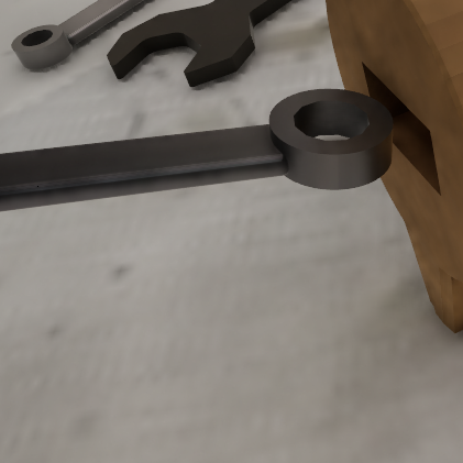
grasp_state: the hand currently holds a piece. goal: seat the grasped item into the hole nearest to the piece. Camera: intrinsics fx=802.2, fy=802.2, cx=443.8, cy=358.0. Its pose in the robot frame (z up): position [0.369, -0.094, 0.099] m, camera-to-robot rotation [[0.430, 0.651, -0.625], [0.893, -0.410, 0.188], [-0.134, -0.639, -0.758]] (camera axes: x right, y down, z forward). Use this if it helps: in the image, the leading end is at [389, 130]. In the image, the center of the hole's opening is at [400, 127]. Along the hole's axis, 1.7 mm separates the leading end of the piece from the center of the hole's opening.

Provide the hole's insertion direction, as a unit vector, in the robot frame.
[-0.04, 1.00, 0.00]
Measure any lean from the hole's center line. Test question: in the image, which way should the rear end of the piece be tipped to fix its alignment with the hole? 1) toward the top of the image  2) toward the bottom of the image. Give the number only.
2
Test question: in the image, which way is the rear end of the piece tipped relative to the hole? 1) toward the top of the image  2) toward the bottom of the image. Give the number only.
1
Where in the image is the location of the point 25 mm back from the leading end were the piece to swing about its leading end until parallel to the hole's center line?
[233, 196]
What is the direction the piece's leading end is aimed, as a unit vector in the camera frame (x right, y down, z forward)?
[0.94, -0.20, 0.29]
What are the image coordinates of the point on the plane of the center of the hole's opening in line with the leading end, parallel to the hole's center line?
[399, 126]
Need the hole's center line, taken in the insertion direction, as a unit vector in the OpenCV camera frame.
[0.88, -0.43, 0.21]
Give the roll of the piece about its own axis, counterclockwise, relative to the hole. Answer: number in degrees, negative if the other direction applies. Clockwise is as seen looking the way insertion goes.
-3
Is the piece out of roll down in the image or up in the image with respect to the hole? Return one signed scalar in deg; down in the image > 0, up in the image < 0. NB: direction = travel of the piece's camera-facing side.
3
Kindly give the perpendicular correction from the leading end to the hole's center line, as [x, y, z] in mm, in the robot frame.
[0.2, 0.0, 0.0]
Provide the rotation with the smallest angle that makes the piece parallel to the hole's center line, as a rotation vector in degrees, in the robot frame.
[12, 0, 8]
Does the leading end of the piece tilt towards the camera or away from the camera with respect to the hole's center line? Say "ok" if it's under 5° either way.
ok
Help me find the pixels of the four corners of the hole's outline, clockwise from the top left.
[361, 61], [430, 130], [441, 196], [376, 124]
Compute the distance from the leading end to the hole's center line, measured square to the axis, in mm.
0
